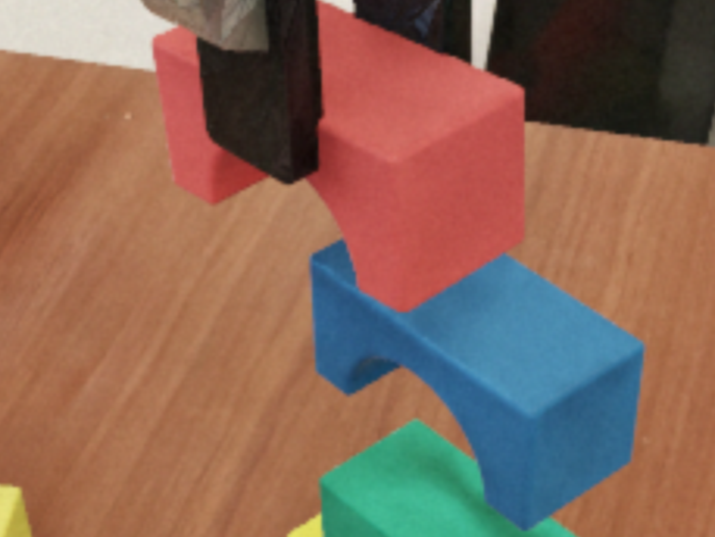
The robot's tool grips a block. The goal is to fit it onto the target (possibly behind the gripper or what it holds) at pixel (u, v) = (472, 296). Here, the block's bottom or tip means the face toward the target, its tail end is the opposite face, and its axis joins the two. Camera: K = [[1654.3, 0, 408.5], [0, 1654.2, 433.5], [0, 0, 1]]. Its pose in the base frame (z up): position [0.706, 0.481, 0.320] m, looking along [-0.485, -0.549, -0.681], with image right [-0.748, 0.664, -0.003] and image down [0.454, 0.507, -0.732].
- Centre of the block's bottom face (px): (343, 213)
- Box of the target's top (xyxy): [304, 194, 650, 415]
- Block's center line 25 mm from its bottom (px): (333, 84)
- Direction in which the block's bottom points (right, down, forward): [0.04, 0.76, 0.65]
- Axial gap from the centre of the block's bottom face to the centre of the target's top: 18 mm
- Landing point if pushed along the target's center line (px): (346, 293)
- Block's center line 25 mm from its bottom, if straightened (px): (339, 87)
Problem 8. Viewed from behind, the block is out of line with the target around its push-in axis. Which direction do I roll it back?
Clockwise
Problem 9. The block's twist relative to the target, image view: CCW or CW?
CCW
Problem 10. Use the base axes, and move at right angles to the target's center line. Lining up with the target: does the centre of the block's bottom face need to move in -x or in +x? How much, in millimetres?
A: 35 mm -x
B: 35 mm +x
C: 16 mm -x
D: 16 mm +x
C
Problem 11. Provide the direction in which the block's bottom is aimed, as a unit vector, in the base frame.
[0.00, 0.06, -1.00]
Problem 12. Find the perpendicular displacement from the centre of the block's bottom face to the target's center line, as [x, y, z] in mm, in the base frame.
[-16.3, 15.9, 0.0]
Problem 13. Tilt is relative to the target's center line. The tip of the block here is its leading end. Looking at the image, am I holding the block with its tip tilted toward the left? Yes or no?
No
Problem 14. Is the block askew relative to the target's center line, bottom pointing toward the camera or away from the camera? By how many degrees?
Toward, 3°
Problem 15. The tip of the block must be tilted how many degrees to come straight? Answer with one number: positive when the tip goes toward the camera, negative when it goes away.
-3°
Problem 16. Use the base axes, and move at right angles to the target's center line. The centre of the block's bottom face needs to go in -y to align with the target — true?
No
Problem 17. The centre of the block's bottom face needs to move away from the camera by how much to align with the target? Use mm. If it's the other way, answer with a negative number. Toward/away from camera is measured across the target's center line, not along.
-1
